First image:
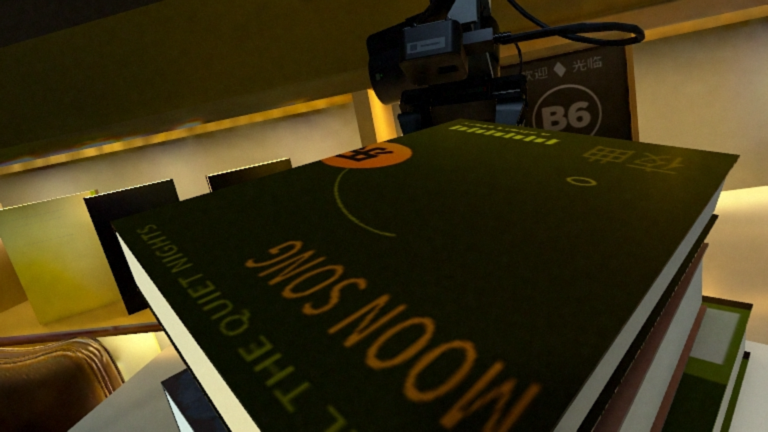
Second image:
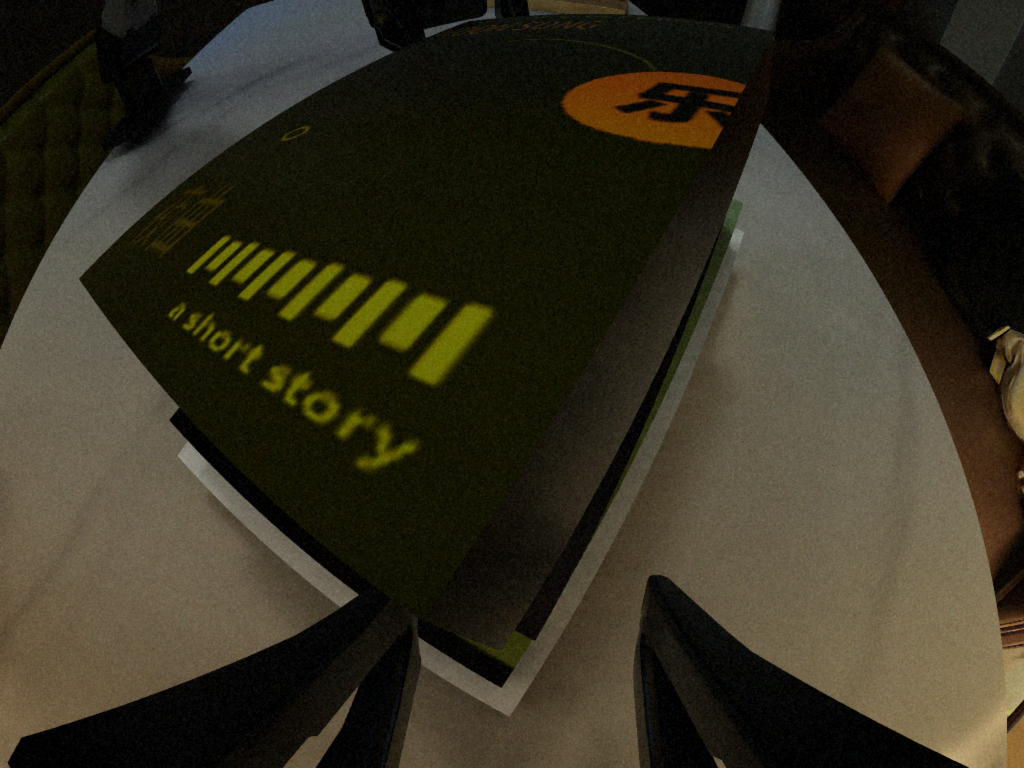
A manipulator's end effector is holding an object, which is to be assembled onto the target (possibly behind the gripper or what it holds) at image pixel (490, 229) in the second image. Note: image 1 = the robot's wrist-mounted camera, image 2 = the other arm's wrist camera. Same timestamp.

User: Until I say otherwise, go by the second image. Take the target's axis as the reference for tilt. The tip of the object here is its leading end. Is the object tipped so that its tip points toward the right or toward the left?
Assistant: Its tip points toward the right.
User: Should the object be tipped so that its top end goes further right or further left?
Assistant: right
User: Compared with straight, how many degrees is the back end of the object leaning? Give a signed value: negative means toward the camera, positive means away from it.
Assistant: +9.2°
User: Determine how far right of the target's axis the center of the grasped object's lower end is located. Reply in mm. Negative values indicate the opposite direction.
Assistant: -2.1
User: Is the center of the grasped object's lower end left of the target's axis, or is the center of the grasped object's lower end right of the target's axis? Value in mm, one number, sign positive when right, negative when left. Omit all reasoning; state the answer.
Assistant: -2.1
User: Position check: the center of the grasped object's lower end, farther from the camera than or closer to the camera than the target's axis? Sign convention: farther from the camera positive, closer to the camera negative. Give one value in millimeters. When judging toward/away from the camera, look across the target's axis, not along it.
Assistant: -0.1
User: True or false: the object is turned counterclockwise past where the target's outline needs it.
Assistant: False
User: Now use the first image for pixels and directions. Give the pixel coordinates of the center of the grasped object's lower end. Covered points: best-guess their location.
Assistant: [452, 251]
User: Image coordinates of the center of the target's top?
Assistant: [456, 306]
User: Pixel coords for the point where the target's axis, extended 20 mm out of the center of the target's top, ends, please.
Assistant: [449, 266]
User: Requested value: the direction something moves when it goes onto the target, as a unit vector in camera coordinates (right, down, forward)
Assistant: [0.19, 0.95, 0.24]
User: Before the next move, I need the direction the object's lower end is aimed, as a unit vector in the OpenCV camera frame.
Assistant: [0.05, 0.90, 0.43]
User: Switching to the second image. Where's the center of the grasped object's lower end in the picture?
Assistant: [481, 168]
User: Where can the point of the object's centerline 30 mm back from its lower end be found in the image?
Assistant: [460, 81]
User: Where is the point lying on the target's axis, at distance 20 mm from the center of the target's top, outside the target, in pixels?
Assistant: [488, 185]
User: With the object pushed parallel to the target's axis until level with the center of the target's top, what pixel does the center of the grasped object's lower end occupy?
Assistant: [484, 230]
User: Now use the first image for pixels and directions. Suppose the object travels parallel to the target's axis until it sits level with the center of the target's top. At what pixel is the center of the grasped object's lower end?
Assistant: [460, 306]
